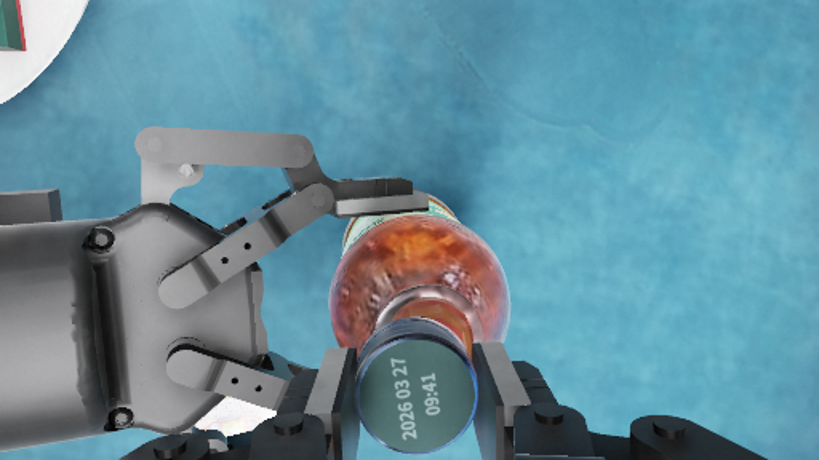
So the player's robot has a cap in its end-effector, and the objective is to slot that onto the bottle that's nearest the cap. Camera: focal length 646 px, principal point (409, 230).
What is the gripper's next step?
Shift the cap 6.1 mm right and 2.7 mm farther from the camera. Then guide it straight on.
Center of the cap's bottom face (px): (413, 373)
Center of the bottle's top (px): (433, 352)
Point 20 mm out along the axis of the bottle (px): (440, 378)
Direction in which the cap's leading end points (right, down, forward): [-0.04, -0.10, 0.99]
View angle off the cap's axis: 18.7 degrees
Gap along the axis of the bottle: 20.7 mm
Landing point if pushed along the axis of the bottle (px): (410, 348)
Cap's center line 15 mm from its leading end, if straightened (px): (417, 396)
